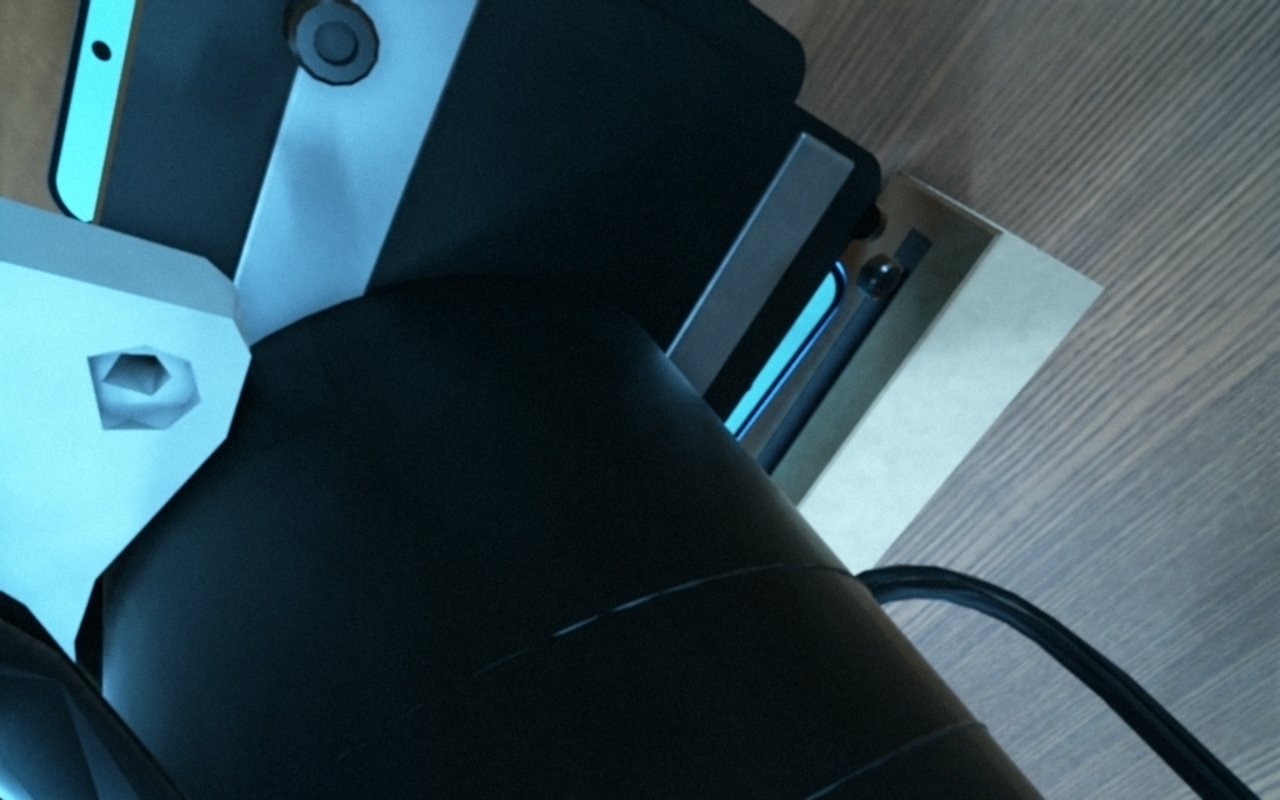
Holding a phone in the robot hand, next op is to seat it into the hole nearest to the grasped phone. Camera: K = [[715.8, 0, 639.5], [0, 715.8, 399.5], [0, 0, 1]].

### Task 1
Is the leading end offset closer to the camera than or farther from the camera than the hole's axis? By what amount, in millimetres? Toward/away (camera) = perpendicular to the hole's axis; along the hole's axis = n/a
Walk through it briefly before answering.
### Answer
Leading end at [761, 402], hole at [797, 417]
Gap along the axis ≈ 3.8 mm
Pushed straight in, it lands at [776, 409]
Its miss has a component of 23.0 px farther from the camera
Scale that way ≈ 1.63 px/mm
Offset = 23.0 / 1.63 = 14.1 mm
=> 14.1 mm farther
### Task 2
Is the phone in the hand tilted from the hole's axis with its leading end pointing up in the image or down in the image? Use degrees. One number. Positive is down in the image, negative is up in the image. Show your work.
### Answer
Leading end at [761, 402]
50 mm back along its center line: [565, 294]
If it were straight, that would be at [558, 306]
The difference has a component of 13.6 px up in the image
At about 4.72 px/mm, that's 13.6 / 4.72 = 2.9 mm
Its rear end leans asin(2.9 / 50) = 3° that way, so its leading end points down in the image
=> +3
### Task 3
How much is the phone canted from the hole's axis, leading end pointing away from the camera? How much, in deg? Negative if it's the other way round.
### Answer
+3
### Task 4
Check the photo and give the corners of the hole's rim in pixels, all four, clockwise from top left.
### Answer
[895, 255], [911, 271], [712, 558], [710, 529]
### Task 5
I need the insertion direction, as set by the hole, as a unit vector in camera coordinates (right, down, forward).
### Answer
[0.90, 0.41, 0.16]
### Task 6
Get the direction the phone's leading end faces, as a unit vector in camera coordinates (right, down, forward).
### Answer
[0.86, 0.45, 0.22]
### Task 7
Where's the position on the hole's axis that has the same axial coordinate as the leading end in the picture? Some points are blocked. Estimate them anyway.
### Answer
[781, 410]
